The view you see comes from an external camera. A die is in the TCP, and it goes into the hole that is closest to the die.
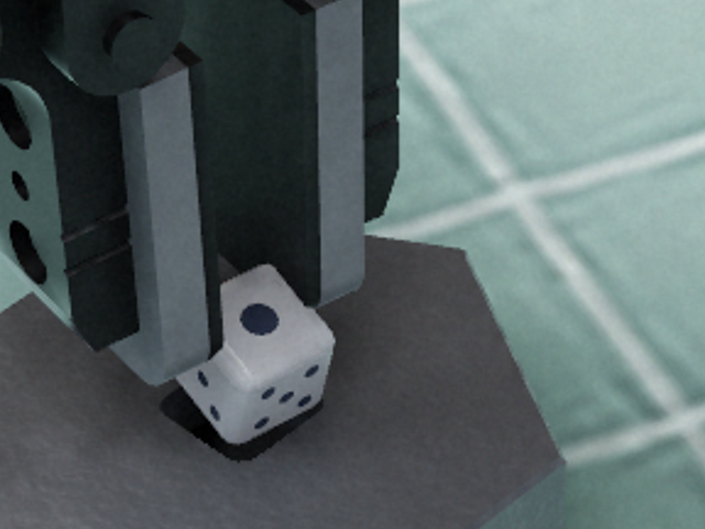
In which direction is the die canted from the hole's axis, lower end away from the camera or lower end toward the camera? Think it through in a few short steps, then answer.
If it were straight, the die would be seen about 47° from end-on
It's seen about 35° from end-on
Its top leans 47 - 35 = 12° toward the camera, so its lower end points away from the camera
So: away
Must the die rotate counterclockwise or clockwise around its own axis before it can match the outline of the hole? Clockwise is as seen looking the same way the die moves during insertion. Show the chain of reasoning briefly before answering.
Across its lower end, its midline runs from (196, 412) to (292, 363)
Matched to the hole, that would run from (202, 419) to (286, 356)
So it's rolled about 10° clockwise
So: counterclockwise
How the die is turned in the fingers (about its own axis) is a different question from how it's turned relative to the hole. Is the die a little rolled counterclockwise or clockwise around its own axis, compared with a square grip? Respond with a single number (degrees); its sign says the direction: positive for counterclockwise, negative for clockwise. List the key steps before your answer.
Across its lower end, its midline runs from (196, 412) to (292, 363)
Square in the fingers, that would run from (195, 411) to (293, 364)
So it's rolled about 1° counterclockwise
So: 1
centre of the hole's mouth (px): (241, 404)
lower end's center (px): (244, 387)
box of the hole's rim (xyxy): [151, 343, 332, 467]
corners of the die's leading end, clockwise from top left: (162, 370), (259, 321), (326, 405), (230, 456)
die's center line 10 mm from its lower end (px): (257, 328)
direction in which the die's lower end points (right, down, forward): [-0.10, 0.58, 0.81]
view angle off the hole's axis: 47°
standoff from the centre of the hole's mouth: 2.1 mm
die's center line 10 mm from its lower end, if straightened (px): (241, 310)
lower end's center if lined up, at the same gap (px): (241, 388)
